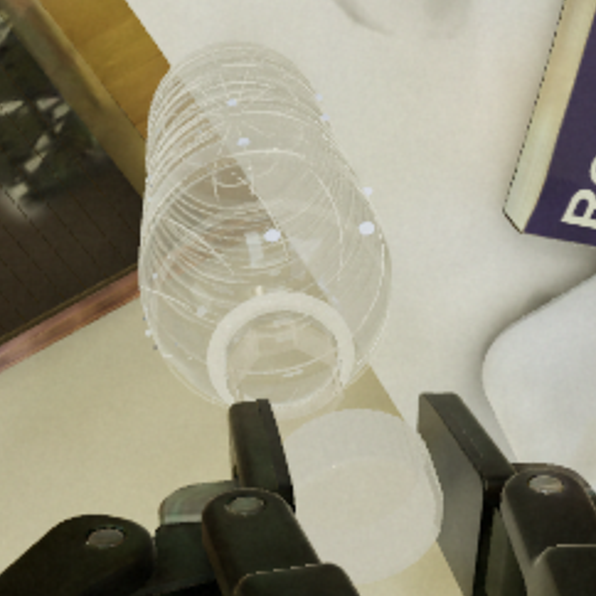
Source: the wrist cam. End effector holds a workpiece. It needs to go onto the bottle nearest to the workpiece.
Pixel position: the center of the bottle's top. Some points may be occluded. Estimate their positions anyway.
(287, 392)

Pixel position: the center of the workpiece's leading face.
(348, 475)

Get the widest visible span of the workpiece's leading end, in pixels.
166 px

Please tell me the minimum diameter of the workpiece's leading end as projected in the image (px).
127 px

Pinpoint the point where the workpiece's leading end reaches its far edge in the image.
(360, 535)

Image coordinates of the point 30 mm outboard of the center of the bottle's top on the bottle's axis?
(304, 486)

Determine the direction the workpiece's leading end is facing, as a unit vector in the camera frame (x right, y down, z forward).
[-0.03, -0.53, 0.85]

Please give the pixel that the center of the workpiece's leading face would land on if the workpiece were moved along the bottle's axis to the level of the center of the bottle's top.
(324, 375)

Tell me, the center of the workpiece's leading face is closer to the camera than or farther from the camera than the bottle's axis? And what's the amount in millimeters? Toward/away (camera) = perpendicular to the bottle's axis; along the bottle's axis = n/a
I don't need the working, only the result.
closer, 2.3 mm

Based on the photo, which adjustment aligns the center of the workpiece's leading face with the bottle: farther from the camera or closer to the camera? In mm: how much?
farther, 2.3 mm

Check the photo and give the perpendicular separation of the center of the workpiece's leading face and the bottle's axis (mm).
8.4 mm

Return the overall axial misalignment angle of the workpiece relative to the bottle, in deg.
0.4 degrees
